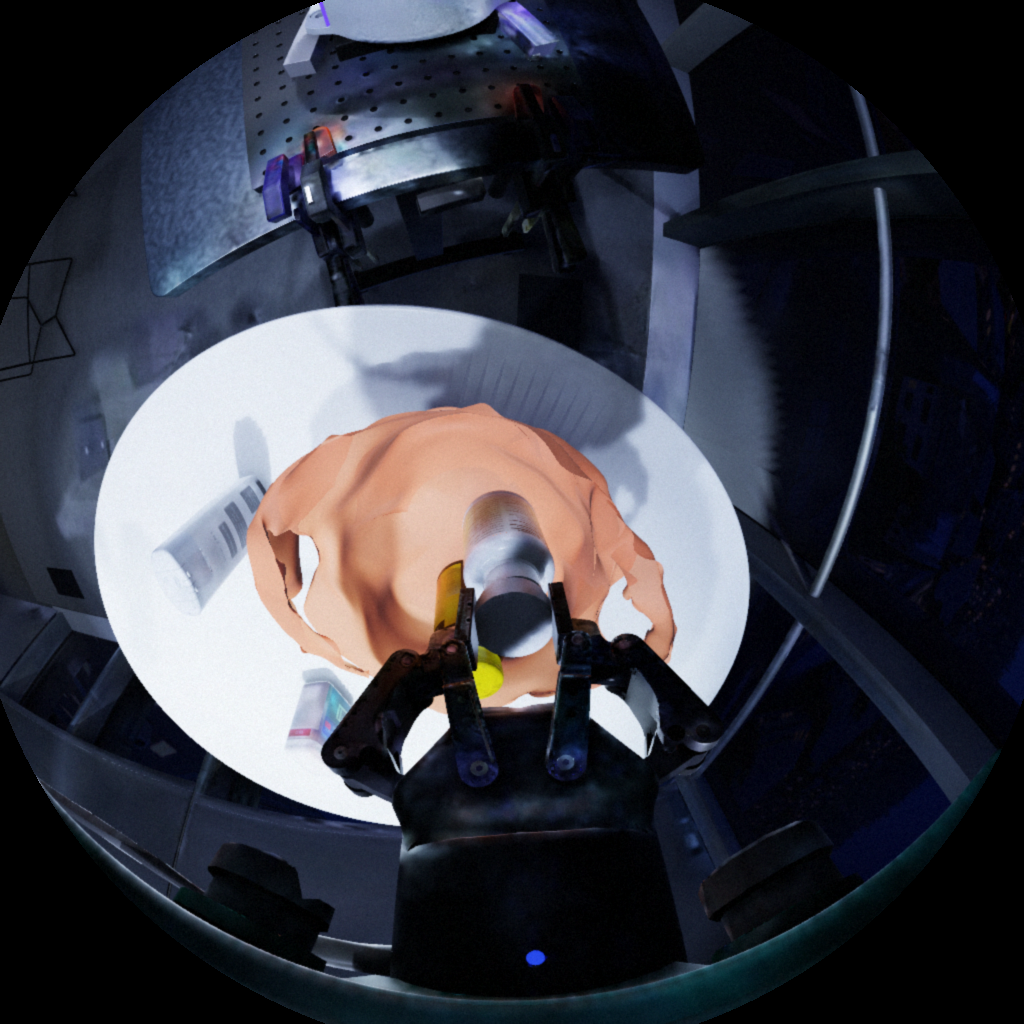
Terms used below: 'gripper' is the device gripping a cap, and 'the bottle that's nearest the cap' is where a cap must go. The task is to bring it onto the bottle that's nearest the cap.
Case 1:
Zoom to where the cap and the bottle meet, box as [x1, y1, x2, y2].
[450, 530, 590, 670]
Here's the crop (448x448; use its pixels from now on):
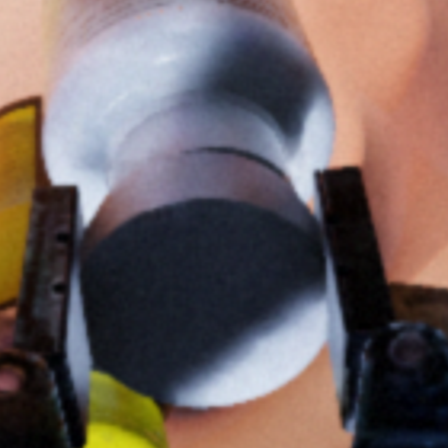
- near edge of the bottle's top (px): (193, 148)
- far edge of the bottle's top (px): (220, 288)
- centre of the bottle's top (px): (207, 222)
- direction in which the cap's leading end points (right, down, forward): [-0.03, -0.33, 0.95]
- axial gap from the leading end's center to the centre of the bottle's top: 14.0 mm
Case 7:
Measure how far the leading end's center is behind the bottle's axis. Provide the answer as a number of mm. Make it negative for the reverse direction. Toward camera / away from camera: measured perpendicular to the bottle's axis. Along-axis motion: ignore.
-6.1
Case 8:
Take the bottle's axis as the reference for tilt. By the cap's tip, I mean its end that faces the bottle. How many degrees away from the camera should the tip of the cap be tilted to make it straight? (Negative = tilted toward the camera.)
-8°
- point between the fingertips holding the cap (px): (198, 222)
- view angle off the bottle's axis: 40 degrees
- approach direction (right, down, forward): [-0.12, -0.43, 0.89]
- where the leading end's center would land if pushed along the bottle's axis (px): (191, 197)
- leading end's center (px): (201, 249)
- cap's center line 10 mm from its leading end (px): (203, 285)
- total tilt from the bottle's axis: 9 degrees
